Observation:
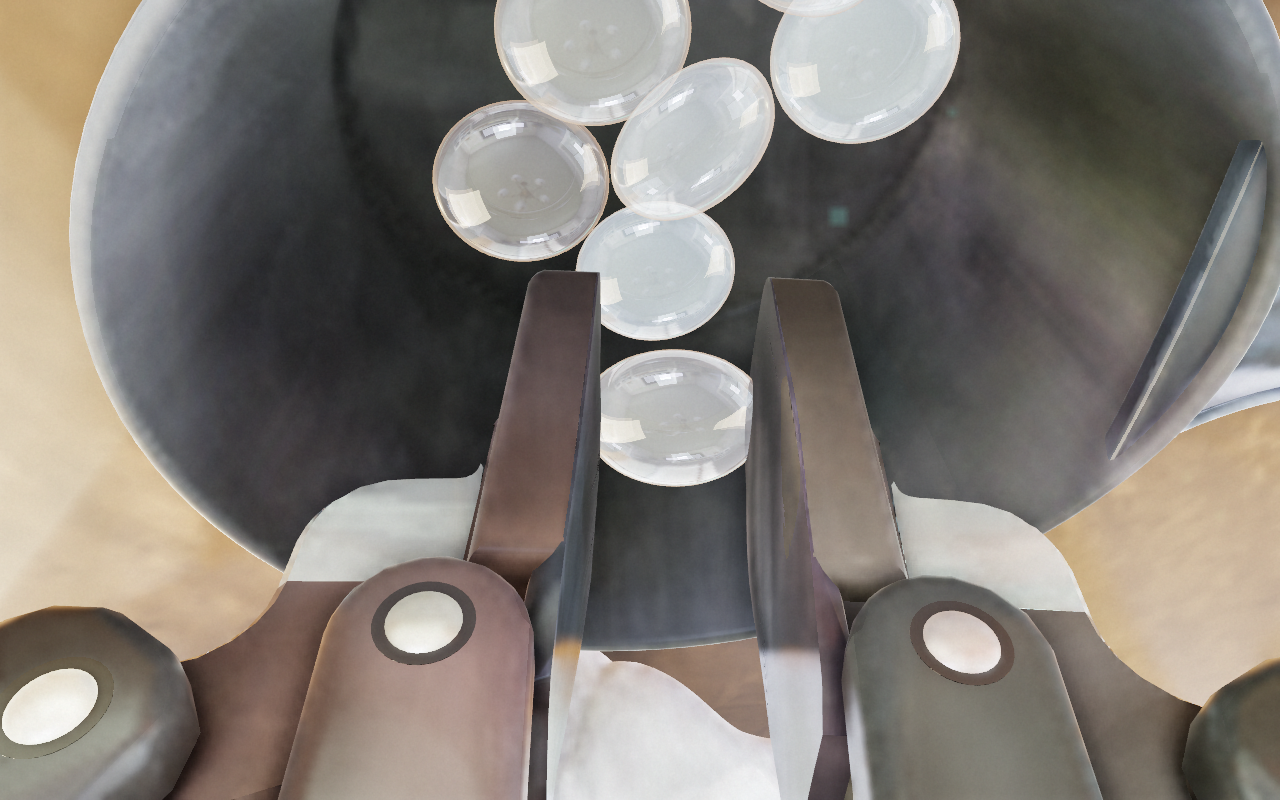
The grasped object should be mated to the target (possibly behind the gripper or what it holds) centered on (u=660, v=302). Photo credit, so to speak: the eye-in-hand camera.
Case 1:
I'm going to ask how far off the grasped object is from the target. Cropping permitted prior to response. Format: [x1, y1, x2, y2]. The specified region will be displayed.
[480, 150, 820, 490]
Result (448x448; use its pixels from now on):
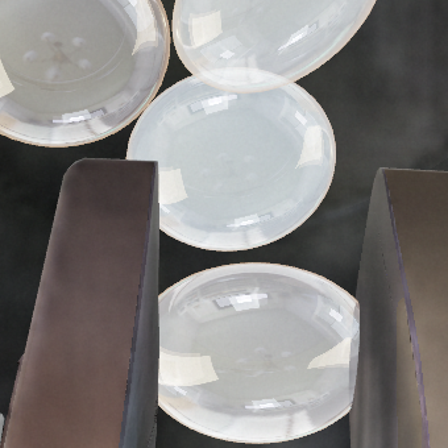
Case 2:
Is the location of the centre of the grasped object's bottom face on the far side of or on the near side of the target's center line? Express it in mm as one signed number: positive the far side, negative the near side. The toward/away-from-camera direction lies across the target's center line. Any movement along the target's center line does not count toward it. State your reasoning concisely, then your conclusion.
Leading end at [256, 319], target at [237, 201]
Gap along the axis ≈ 14.5 mm
Pushed straight on, it lands at [238, 202]
Its miss has a component of 1.1 px to the far side
Scale that way ≈ 8.61 px/mm
Offset = 1.1 / 8.61 = 0.1 mm
=> 0.1
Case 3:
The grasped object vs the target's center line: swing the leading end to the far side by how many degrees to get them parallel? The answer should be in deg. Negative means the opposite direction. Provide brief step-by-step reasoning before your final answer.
If it were straight, the grasped object would be seen about 46° from end-on
It's seen about 54° from end-on
Its rear end leans 54 - 46 = 8° to the far side, so its leading end points to the near side
=> 8
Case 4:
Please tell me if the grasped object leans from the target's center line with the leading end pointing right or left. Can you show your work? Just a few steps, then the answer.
Leading end at [256, 319]
10 mm back along its center line: [254, 425]
If it were straight, that would be at [271, 414]
The difference has a component of 18.0 px left
At about 13.24 px/mm, that's 18.0 / 13.24 = 1.4 mm
Its rear end leans asin(1.4 / 10) = 8° that way, so its leading end points right
=> Right
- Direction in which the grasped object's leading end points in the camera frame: [0.03, -0.81, 0.58]
